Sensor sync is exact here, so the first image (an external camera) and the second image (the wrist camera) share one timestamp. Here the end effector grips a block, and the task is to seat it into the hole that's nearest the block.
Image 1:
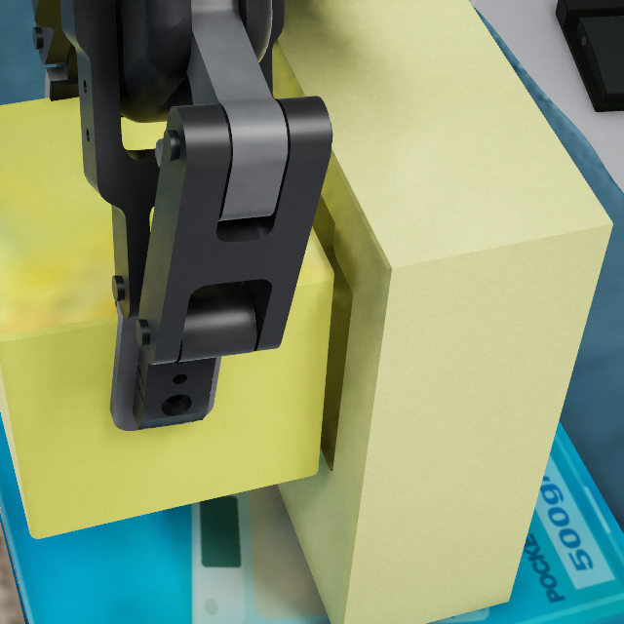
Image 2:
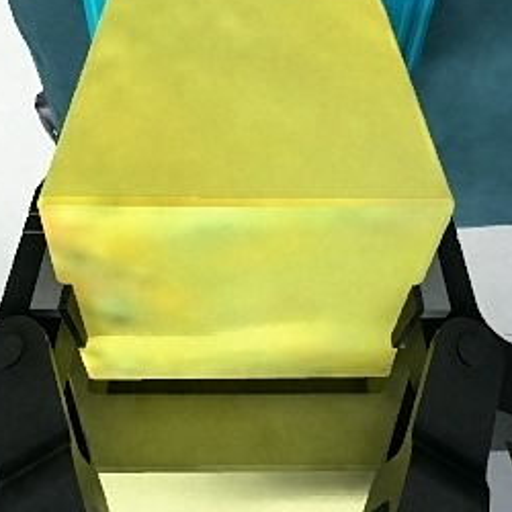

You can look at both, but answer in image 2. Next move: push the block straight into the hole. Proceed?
Yes. It's lined up and straight, so guide it straight in.
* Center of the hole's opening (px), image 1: (292, 266)
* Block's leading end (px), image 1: (282, 269)
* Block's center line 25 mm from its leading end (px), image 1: (180, 291)
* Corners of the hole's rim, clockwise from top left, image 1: (252, 50), (356, 267), (332, 477), (244, 265)
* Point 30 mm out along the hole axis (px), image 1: (170, 290)
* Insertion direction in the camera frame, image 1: [0.95, -0.20, 0.25]
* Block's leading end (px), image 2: (241, 247)
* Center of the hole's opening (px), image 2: (242, 254)
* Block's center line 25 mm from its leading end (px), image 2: (244, 193)
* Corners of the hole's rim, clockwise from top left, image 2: (135, 153), (350, 156), (389, 394), (85, 394)
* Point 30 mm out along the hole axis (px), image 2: (244, 191)
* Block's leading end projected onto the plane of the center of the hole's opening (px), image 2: (241, 252)
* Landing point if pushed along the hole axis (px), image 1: (292, 267)
